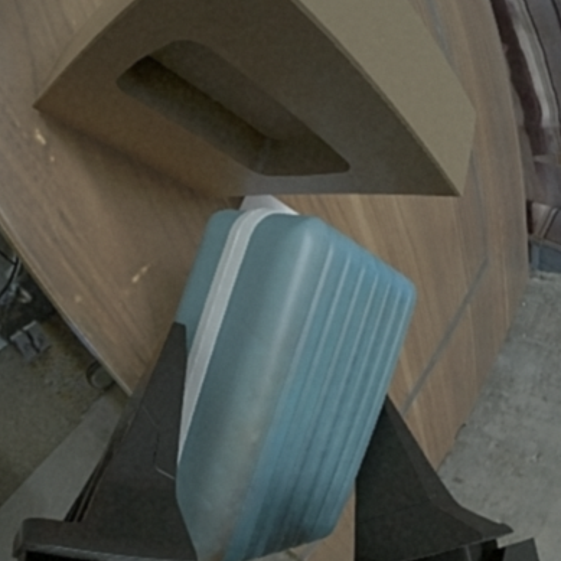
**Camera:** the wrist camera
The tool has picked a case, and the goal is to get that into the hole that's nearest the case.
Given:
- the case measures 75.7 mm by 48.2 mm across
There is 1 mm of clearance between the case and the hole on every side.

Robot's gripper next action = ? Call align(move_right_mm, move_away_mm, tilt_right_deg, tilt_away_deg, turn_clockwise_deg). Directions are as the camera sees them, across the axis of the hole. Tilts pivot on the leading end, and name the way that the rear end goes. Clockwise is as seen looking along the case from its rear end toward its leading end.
align(-42.5, -14.6, 1, -3, -1)

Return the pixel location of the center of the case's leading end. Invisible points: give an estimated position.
[326, 241]

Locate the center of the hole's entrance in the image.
[234, 123]

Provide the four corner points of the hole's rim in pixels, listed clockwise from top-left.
[106, 82], [184, 30], [360, 173], [263, 178]

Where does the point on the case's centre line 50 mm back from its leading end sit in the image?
[282, 378]

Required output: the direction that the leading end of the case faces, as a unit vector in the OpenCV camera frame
[0.31, -0.95, 0.03]

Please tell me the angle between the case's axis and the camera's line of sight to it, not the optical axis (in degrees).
78°

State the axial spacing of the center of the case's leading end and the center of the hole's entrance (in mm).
25.2 mm

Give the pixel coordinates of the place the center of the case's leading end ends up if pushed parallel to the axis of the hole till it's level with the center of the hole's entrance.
[345, 177]

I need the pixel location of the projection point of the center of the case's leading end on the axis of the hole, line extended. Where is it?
[207, 190]

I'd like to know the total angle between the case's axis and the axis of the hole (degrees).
3°

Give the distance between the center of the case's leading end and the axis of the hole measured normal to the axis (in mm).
45.0 mm
